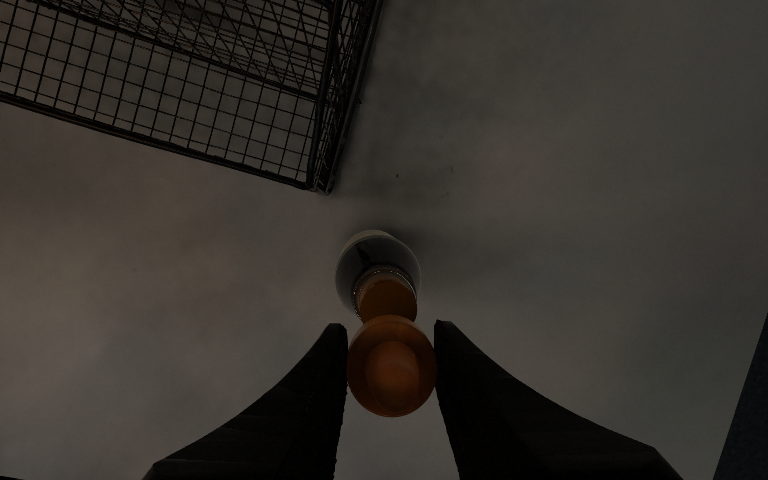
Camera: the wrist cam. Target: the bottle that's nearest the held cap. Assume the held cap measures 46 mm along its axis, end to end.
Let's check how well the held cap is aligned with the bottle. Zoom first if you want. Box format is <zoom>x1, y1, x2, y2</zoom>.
<zoom>170, 140, 510, 480</zoom>
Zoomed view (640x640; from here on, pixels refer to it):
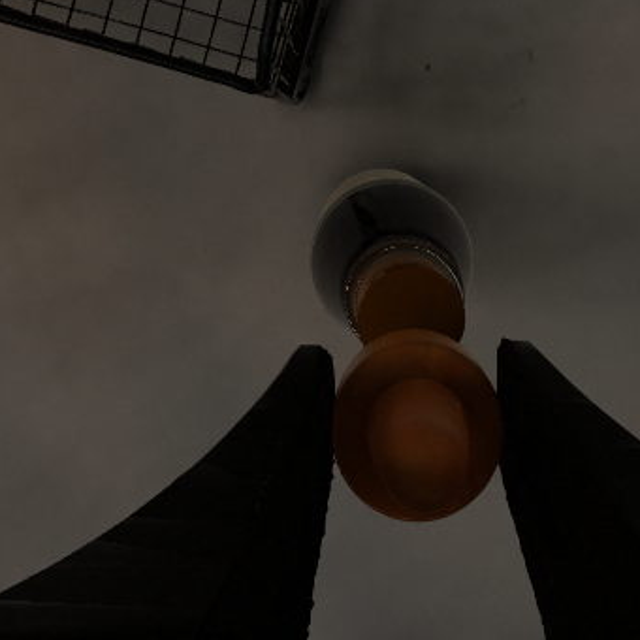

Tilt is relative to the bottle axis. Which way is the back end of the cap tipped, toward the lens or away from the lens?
Toward the lens

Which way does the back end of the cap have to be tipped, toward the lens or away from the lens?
Away from the lens

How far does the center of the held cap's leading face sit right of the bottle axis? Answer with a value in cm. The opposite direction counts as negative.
-0.5

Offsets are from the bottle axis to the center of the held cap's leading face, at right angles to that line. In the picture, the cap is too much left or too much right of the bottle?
Too much left

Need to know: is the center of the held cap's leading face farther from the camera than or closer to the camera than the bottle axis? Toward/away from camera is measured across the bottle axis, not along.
Farther
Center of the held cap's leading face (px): (413, 409)
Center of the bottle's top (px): (411, 320)
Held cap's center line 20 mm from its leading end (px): (417, 431)
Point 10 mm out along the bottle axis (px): (416, 333)
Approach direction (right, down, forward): [-0.08, -0.08, 0.99]
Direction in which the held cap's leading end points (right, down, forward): [-0.02, 0.16, 0.99]
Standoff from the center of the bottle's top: 2.1 cm
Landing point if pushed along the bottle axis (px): (404, 370)
